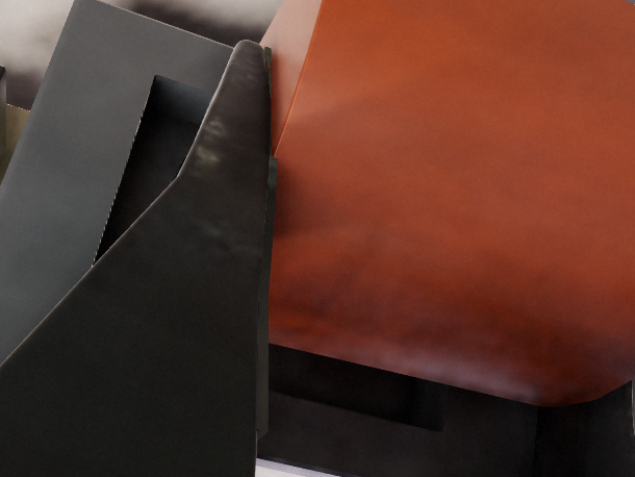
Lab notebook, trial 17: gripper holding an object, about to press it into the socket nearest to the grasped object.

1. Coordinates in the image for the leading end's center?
(399,231)
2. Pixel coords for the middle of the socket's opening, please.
(297,251)
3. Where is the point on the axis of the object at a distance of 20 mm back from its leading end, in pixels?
(466,193)
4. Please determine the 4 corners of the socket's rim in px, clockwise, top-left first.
(155,73), (475,182), (442,433), (66,341)
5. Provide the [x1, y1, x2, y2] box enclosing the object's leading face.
[185, 54, 564, 408]
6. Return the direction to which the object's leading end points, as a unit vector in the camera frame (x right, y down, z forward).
[-0.36, 0.30, 0.89]
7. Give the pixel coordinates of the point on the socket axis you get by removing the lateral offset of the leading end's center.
(317,234)
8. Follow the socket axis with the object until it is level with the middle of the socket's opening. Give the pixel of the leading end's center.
(374,248)
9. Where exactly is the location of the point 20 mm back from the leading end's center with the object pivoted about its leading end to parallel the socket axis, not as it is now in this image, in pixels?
(464,188)
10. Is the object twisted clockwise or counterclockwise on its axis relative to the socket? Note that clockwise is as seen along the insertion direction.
Counterclockwise
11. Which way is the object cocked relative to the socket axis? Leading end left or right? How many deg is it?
1° left
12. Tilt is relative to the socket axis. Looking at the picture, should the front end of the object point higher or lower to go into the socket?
lower
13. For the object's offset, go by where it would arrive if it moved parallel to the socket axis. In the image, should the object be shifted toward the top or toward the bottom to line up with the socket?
Toward the bottom
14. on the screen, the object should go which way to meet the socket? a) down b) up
a
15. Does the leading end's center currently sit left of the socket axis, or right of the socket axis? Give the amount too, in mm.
12.5 mm right
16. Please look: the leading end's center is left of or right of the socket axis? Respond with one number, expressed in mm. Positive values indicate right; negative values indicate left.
12.5
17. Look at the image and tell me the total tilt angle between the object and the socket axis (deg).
2
